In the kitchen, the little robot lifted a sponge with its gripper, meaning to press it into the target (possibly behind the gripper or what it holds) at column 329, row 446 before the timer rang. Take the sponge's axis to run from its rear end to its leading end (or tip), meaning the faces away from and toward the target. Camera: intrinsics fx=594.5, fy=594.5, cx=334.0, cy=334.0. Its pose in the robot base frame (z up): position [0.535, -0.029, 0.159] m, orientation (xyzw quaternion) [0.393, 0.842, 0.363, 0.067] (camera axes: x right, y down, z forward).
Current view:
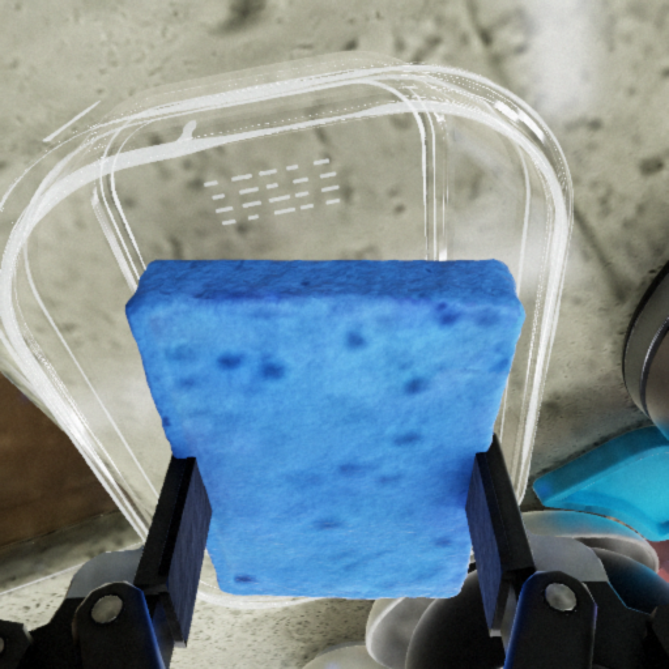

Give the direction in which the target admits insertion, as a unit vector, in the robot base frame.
[0.00, 0.00, -1.00]
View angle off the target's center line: 54°
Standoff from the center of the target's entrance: 10 mm
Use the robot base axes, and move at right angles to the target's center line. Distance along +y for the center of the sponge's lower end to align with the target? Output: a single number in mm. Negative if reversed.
10
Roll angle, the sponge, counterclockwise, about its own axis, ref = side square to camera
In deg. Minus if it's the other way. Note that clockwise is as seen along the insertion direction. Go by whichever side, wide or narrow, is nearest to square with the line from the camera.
3
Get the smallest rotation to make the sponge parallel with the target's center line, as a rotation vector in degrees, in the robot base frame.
[-9, -8, 0]
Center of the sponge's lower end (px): [335, 441]
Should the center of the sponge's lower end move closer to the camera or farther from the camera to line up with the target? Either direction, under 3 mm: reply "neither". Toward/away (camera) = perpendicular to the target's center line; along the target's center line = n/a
Farther
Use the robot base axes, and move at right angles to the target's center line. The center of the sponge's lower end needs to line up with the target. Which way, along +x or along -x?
+x
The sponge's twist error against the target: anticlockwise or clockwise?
The twist error is clockwise.
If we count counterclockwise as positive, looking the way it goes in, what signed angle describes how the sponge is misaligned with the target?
-5°
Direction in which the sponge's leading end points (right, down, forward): [0.03, -0.66, 0.75]
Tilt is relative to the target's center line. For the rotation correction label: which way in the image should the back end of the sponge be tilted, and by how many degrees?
Right, 12°
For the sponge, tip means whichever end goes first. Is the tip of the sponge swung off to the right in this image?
Yes.
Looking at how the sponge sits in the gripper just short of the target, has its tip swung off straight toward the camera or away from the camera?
Its tip has swung 2° away from the camera.
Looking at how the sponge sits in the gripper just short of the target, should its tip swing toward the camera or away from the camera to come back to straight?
Its tip should swing 2° toward the camera.
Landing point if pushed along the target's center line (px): [328, 411]
